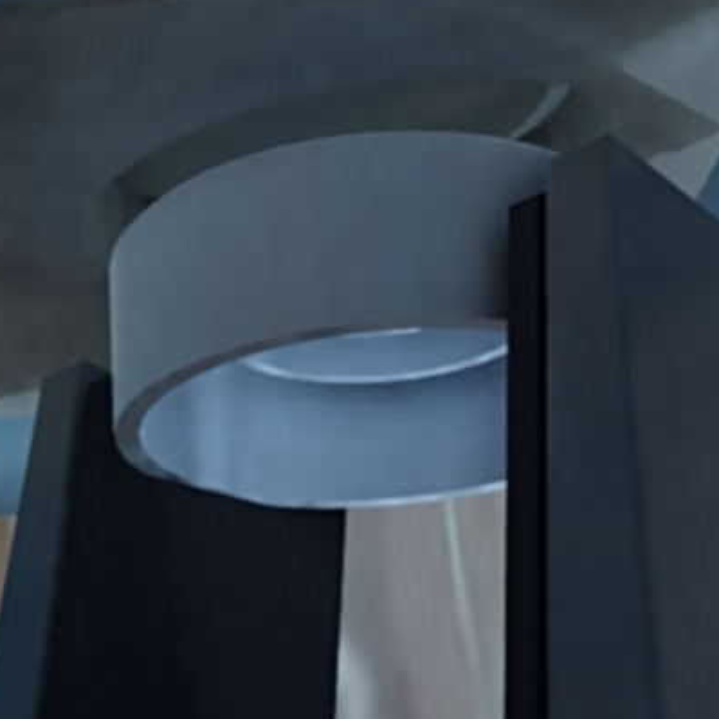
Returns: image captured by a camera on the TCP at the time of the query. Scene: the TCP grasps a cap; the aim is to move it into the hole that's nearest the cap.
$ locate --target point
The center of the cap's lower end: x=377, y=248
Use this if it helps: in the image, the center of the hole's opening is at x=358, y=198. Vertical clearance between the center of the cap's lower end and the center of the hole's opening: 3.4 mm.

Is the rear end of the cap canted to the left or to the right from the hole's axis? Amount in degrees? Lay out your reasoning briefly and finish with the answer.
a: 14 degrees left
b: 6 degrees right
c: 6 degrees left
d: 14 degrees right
Leading end at x=377, y=248
10 mm back along its center line: x=389, y=393
If it were straight, that would be at x=406, y=395
The difference has a component of 16.3 px to the left
At about 15.89 px/mm, that's 16.3 / 15.89 = 1.0 mm
Its rear end leans asin(1.0 / 10) = 6° that way, so its leading end points to the right
=> c
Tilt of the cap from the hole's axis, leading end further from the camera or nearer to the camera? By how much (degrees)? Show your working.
If it were straight, the cap would be seen about 71° from end-on
It's seen about 66° from end-on
Its rear end leans 71 - 66 = 5° nearer to the camera, so its leading end points further from the camera
=> further, 5 degrees
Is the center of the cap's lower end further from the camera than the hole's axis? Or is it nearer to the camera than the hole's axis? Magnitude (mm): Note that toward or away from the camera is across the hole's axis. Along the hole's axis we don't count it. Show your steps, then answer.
Leading end at x=377, y=248, hole at x=358, y=198
Gap along the axis ≈ 3.4 mm
Pushed straight in, it lands at x=367, y=199
Its miss has a component of 3.4 px further from the camera
Scale that way ≈ 5.45 px/mm
Offset = 3.4 / 5.45 = 0.6 mm
=> further, 0.6 mm
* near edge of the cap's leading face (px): x=356, y=125
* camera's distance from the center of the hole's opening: 13.0 cm
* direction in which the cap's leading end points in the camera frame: [-0.09, -0.92, 0.38]
